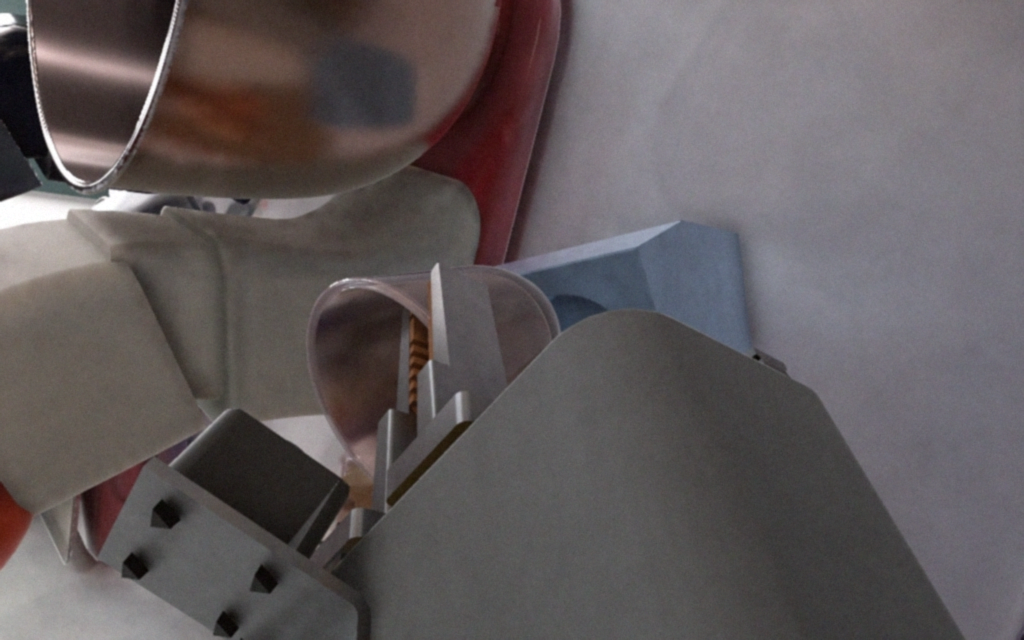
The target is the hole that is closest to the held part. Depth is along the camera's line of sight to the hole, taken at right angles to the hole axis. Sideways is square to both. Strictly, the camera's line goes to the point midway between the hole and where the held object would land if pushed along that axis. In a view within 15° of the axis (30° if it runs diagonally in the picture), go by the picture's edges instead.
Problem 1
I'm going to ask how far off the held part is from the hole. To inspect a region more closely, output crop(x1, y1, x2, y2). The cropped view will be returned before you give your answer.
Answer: crop(290, 60, 700, 470)
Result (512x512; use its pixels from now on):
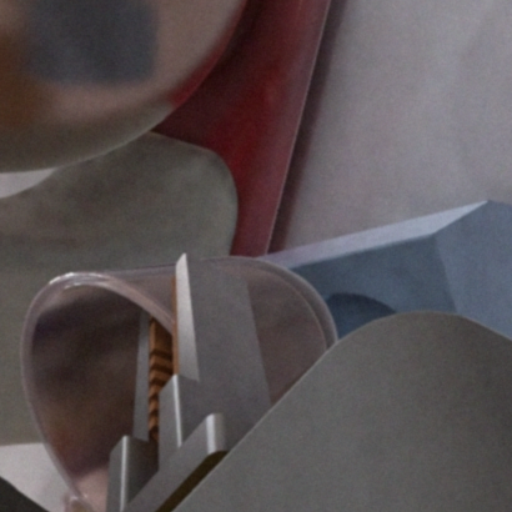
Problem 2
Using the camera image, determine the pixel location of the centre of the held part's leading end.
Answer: x=281, y=330
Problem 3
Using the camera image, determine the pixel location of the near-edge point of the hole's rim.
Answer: x=423, y=339
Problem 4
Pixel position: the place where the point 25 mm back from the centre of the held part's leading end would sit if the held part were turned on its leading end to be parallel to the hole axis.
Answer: x=225, y=364
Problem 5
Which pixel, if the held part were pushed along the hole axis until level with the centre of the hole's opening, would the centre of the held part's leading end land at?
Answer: x=324, y=305
